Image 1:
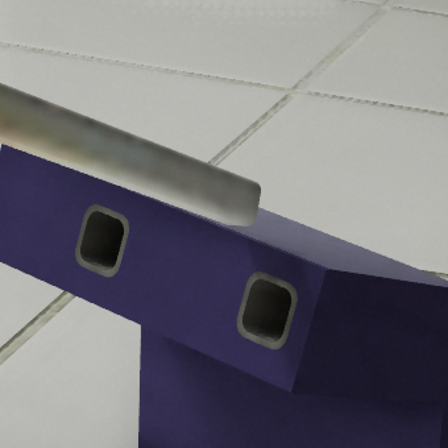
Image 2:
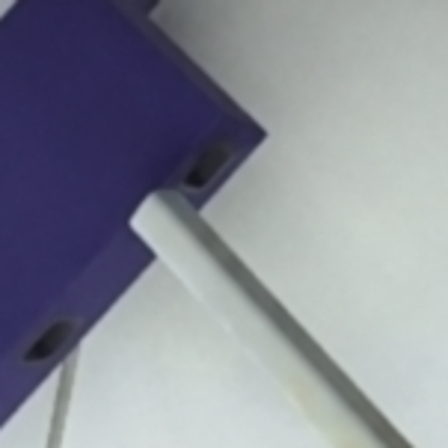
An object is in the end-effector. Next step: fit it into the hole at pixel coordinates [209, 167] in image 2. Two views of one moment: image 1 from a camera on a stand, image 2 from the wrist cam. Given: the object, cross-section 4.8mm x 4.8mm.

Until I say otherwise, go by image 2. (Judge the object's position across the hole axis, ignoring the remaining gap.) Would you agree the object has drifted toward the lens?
Yes
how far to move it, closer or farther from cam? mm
farther, 8.8 mm
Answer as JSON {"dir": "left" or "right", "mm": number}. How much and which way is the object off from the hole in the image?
{"dir": "left", "mm": 6.9}
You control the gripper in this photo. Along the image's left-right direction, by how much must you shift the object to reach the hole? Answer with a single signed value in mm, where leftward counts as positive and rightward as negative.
-6.9 mm
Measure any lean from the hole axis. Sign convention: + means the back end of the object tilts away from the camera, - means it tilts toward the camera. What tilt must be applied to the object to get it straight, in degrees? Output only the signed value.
+7
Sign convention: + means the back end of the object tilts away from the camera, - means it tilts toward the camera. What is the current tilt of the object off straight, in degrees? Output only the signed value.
-7
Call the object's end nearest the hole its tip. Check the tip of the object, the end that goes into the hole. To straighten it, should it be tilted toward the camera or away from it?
Toward the camera
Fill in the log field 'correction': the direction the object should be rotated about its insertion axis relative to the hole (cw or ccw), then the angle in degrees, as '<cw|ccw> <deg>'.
cw 13
